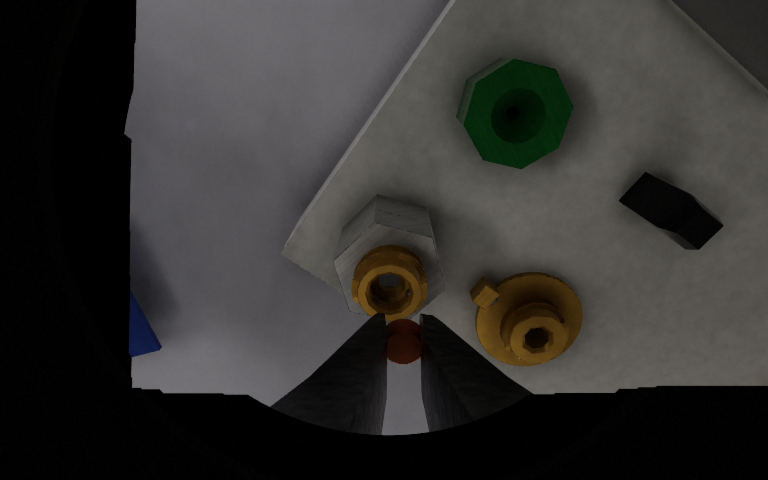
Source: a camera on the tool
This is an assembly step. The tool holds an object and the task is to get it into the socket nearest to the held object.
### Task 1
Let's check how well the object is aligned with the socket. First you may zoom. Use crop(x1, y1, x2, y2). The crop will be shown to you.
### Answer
crop(320, 240, 450, 370)
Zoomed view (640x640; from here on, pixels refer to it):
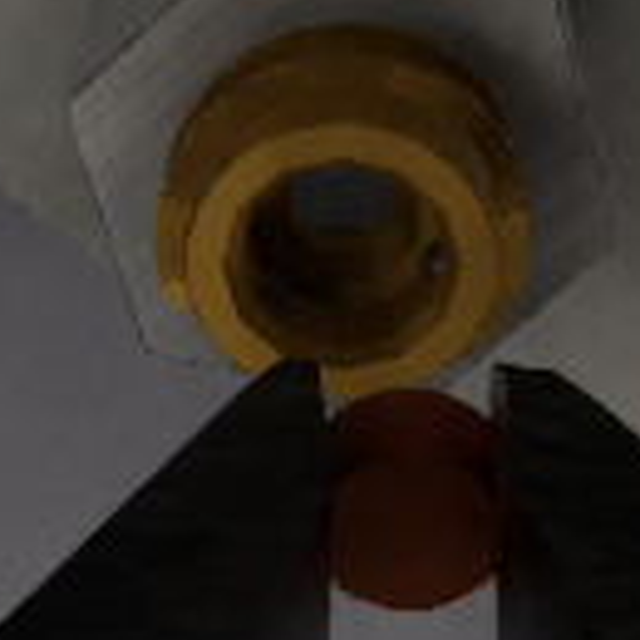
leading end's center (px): [407, 467]
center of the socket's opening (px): [341, 266]
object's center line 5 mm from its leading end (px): [410, 515]
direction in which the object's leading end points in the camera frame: [0.01, -0.35, 0.94]
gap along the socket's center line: 14 mm
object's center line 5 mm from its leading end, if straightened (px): [409, 516]
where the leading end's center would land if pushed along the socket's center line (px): [403, 341]
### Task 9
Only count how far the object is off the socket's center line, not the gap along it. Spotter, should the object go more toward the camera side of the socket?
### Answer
Yes
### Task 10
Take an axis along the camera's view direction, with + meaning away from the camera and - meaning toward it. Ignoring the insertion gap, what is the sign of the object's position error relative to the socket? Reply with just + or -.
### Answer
+
